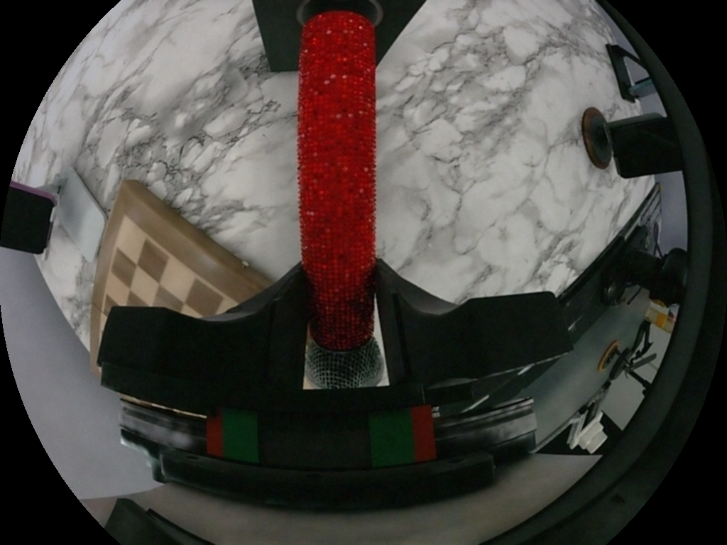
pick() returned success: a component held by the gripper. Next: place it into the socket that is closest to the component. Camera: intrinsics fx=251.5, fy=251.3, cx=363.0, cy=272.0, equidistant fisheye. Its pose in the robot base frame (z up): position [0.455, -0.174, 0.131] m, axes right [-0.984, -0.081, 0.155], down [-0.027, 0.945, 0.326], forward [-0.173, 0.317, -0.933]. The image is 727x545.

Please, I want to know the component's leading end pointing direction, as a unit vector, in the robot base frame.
[0.09, -1.00, 0.01]
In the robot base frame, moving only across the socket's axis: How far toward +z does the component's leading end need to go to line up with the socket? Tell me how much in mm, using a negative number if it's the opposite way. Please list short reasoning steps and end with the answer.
Move to the right ≈ 0.3 mm, along [-1.00, -0.08, 0.05]
Move away from the viewer ≈ -2.0 mm, along [-0.05, 0.00, -1.00]
z: 0.3 × 0.05 + -2.0 × -1.0 = 2.0 mm
=> 2.0
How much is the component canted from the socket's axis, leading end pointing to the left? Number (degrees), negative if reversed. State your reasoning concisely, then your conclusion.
Leading end at [338, 28]
50 mm back along its center line: [336, 103]
If it were straight, that would be at [336, 103]
The difference has a component of 0.7 px to the right
At about 1.97 px/mm, that's 0.7 / 1.97 = 0.4 mm
Its rear end leans asin(0.4 / 50) = 0° that way
=> 0
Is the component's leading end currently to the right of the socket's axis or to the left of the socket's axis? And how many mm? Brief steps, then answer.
Leading end at [338, 28], socket at [339, 15]
Gap along the axis ≈ 9.0 mm
Pushed straight in, it lands at [338, 17]
Its miss has a component of 0.5 px to the left
Scale that way ≈ 1.81 px/mm
Offset = 0.5 / 1.81 = 0.3 mm
=> 0.3 mm left
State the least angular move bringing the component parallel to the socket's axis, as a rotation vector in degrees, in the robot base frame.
[1, 0, 0]
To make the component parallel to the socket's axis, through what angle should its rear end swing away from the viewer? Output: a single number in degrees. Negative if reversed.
-1
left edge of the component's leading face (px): [303, 29]
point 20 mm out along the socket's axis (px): [338, 40]
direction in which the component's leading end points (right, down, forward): [0.00, -0.94, -0.34]
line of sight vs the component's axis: 54 deg
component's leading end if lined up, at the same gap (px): [338, 26]
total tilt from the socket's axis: 1 deg
